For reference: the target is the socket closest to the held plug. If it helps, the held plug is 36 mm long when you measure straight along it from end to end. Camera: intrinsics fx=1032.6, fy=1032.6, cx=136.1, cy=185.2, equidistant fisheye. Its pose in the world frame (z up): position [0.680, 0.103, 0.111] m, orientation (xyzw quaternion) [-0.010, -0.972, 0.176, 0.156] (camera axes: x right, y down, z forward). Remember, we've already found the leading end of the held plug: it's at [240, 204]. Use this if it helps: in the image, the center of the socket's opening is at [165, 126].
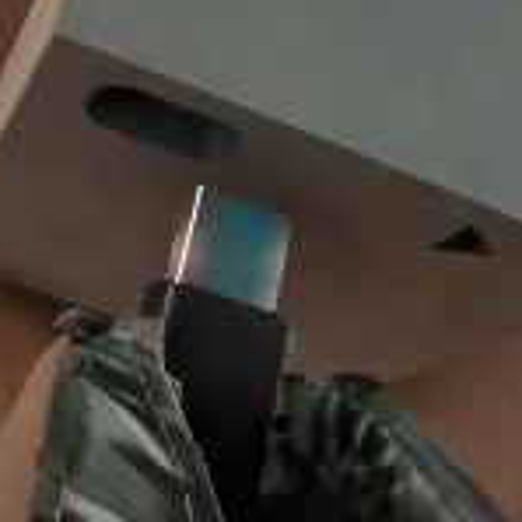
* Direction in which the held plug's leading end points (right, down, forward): [0.24, -0.89, 0.38]
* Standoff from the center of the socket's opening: 3.4 mm
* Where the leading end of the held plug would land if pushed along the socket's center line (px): [249, 164]
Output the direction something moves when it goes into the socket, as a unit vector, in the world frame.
[-0.32, -0.95, 0.00]
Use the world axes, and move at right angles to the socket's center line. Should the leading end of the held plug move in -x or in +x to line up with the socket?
+x
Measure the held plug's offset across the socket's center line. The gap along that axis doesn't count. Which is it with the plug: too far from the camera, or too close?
Too far from the camera, 2.8 mm.
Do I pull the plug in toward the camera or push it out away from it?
Pull it in toward the camera, 2.8 mm.
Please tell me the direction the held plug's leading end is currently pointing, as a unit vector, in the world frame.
[-0.31, -0.95, 0.04]
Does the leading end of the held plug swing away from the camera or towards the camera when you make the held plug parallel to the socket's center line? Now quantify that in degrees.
2° away
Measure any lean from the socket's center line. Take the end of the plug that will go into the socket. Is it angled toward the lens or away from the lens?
Toward the lens
